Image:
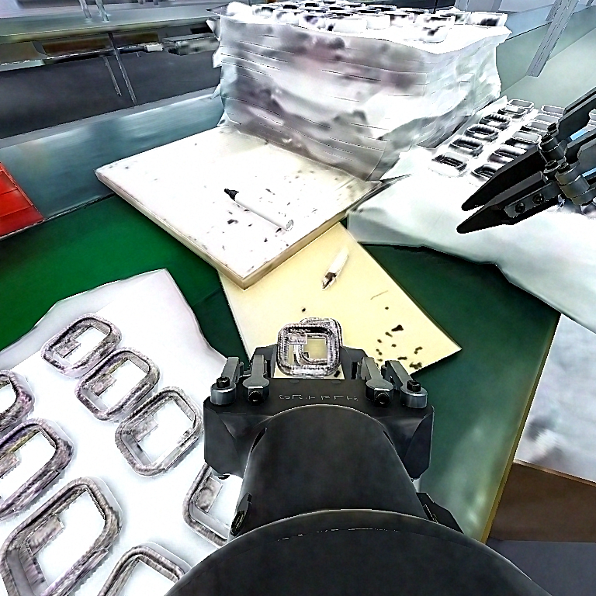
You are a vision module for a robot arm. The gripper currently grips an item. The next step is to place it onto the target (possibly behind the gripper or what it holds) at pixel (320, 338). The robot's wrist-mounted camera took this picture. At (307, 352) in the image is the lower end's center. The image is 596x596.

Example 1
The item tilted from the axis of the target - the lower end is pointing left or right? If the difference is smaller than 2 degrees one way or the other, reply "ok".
ok
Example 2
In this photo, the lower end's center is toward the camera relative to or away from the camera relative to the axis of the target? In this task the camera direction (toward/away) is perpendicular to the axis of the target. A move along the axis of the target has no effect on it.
Toward
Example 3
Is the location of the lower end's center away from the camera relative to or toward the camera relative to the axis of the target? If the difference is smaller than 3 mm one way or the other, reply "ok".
Toward
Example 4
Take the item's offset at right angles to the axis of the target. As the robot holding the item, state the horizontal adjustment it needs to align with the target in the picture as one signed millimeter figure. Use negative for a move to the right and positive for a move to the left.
-9.3 mm
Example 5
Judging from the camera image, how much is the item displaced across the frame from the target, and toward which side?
9.3 mm toward the left
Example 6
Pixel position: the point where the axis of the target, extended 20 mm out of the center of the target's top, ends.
(321, 326)
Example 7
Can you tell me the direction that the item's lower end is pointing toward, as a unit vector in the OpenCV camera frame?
[-0.02, 0.63, 0.78]
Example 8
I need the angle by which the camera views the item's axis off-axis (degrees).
28
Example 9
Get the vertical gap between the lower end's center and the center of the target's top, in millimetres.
16.6
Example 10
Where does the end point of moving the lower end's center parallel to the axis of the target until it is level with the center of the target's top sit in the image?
(307, 361)
